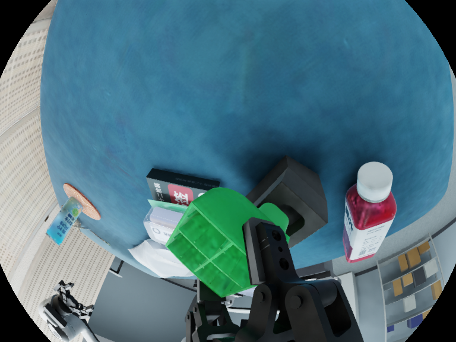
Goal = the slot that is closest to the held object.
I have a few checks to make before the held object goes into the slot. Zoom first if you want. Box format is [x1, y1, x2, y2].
[200, 150, 340, 290]
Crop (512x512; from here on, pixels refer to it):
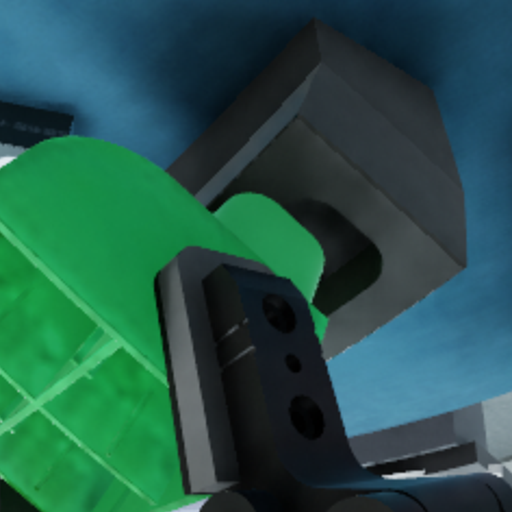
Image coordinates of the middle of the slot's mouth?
[269, 293]
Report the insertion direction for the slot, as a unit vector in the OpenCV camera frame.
[0.46, -0.35, 0.82]
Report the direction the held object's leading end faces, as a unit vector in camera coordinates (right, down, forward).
[0.48, -0.29, 0.83]
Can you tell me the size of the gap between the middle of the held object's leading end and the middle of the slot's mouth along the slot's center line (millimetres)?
4.7
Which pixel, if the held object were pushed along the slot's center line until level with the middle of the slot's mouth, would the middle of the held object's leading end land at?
[221, 276]
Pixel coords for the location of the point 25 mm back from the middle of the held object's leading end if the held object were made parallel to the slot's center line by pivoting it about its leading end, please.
[177, 357]
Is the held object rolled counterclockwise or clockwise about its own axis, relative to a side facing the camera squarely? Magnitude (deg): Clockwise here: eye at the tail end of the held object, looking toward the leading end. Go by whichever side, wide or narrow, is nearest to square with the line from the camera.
16° clockwise
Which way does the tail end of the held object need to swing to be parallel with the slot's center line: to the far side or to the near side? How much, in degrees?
3° to the far side
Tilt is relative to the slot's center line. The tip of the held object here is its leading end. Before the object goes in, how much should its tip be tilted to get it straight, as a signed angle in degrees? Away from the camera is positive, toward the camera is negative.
-3°
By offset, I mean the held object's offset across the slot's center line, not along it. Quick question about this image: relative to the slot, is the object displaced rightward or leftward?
It's displaced leftward.
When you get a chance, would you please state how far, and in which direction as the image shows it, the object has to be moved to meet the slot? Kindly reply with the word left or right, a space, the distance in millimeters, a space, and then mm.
right 12.8 mm
